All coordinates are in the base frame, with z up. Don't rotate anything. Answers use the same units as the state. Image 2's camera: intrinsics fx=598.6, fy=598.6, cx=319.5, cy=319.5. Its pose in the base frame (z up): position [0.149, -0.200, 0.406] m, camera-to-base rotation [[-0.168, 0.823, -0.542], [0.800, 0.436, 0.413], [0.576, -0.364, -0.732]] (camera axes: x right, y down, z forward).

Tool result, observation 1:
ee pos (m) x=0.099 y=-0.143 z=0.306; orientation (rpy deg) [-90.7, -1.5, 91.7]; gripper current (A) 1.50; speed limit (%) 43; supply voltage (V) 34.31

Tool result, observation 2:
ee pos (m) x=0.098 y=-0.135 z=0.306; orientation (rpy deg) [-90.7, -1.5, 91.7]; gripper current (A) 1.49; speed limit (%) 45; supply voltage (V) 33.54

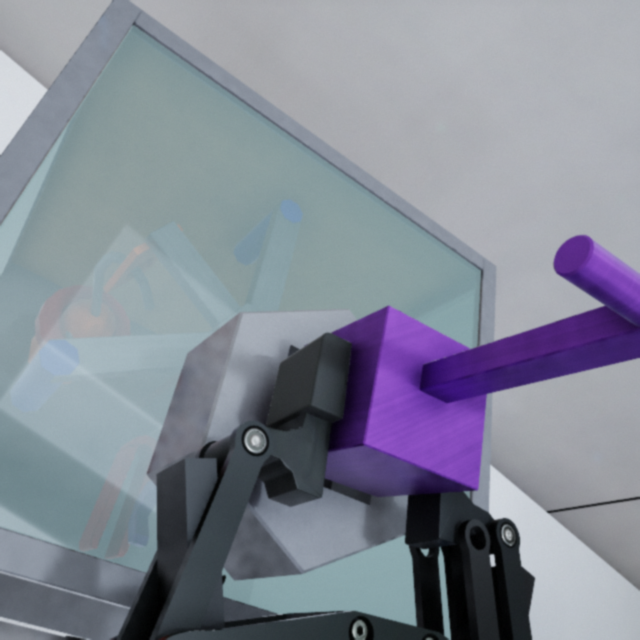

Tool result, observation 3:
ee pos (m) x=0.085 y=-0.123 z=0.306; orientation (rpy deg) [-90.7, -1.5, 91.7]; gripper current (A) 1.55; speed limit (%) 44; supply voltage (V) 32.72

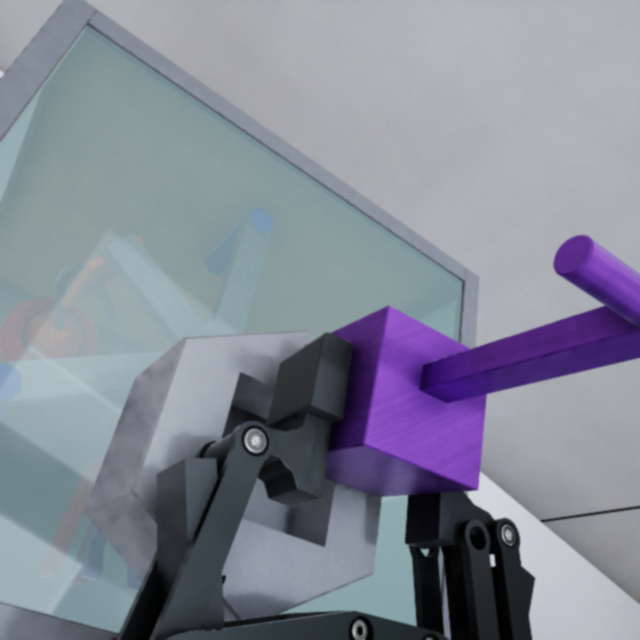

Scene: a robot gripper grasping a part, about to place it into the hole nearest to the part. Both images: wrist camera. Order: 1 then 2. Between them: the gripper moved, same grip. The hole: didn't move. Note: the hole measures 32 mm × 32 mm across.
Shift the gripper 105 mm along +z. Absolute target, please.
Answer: x=0.085 y=-0.123 z=0.411
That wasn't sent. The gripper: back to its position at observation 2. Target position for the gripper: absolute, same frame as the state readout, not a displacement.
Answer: x=0.098 y=-0.135 z=0.306
